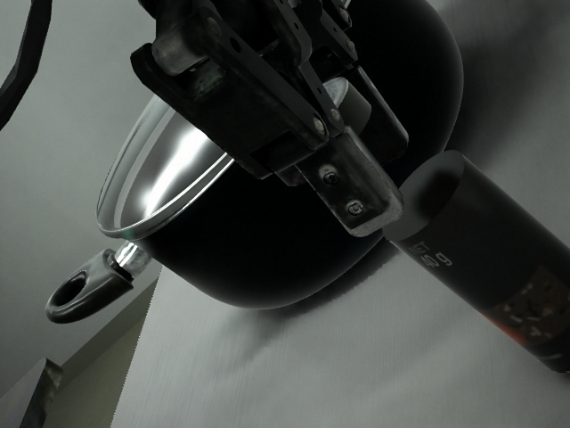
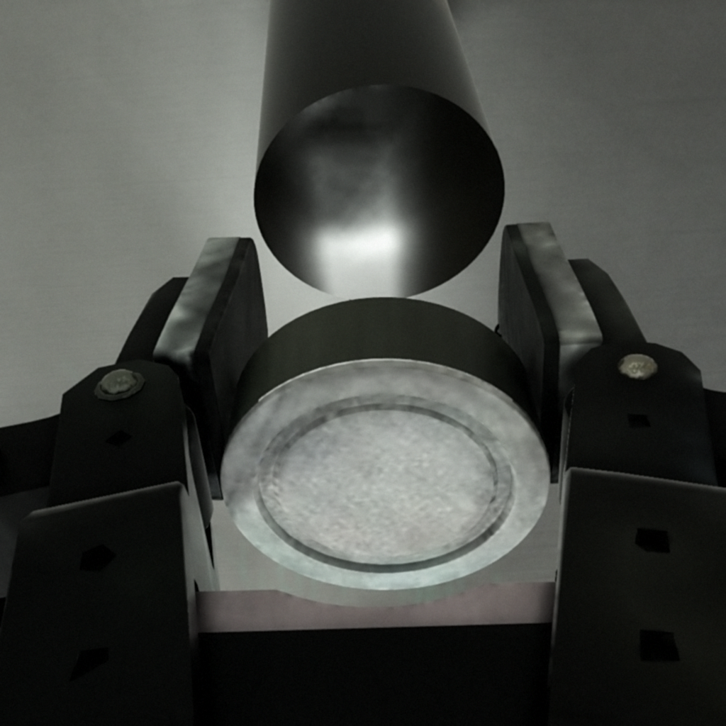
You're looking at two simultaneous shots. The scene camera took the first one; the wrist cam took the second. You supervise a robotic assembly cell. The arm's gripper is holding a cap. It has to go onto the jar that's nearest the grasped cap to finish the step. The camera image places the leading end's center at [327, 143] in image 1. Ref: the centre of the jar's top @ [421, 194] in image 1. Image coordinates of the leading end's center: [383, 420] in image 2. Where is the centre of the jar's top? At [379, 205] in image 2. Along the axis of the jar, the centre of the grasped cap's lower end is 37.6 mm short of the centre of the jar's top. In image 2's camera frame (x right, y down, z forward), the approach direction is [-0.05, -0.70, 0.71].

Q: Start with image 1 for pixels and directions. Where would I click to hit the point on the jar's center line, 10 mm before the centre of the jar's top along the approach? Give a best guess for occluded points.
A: [402, 178]
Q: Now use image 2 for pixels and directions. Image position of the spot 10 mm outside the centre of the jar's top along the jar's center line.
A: [384, 241]
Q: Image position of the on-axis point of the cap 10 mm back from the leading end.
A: [384, 475]
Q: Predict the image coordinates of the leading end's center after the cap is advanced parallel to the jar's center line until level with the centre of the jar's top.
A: [368, 253]
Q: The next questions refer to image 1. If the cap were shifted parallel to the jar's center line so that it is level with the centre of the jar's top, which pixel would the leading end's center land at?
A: [403, 206]
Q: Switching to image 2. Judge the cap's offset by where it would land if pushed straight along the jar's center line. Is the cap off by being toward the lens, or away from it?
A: Away from the lens, 9.3 mm.
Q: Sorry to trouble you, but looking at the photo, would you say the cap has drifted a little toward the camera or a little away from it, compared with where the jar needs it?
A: away
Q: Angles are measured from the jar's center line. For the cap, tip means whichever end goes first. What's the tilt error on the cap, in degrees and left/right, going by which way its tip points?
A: 3.2° right
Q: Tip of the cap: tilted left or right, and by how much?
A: Right by 3.2°
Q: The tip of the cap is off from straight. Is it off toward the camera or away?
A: away
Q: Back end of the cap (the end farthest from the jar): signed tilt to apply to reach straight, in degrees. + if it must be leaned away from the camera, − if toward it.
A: 5.5°
